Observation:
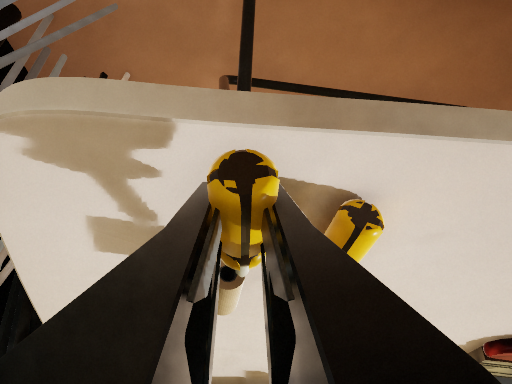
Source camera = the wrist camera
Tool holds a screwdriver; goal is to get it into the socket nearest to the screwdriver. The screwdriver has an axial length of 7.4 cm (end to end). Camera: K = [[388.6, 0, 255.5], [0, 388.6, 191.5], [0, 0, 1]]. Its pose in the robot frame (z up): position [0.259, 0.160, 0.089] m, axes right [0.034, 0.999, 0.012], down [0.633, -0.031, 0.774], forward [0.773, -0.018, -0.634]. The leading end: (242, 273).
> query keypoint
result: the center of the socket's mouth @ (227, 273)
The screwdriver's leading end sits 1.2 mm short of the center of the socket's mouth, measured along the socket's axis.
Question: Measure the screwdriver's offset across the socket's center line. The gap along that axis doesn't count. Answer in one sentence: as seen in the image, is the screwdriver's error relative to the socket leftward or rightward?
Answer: Its error is rightward.

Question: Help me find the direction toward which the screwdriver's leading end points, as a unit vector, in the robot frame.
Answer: [0.98, -0.06, -0.17]

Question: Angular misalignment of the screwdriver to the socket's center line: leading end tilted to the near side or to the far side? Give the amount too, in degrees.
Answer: 11° to the far side

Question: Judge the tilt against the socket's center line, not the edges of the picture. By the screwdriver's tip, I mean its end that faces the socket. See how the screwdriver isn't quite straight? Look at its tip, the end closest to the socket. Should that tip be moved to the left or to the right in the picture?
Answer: Left

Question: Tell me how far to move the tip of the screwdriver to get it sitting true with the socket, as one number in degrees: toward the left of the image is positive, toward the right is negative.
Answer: 5°

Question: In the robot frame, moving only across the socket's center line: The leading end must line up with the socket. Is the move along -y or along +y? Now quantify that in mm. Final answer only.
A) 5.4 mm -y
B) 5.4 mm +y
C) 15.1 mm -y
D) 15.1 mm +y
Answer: A

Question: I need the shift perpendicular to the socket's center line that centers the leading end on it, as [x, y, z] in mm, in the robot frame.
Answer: [-1.0, -5.4, -0.2]

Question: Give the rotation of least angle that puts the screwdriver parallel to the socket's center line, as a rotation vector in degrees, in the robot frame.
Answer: [-2, -9, -7]
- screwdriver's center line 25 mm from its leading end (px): (242, 250)
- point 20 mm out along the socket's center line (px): (233, 247)
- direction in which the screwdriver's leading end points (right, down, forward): [-0.03, 0.50, 0.87]
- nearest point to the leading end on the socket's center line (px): (228, 272)
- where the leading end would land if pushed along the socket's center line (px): (241, 274)
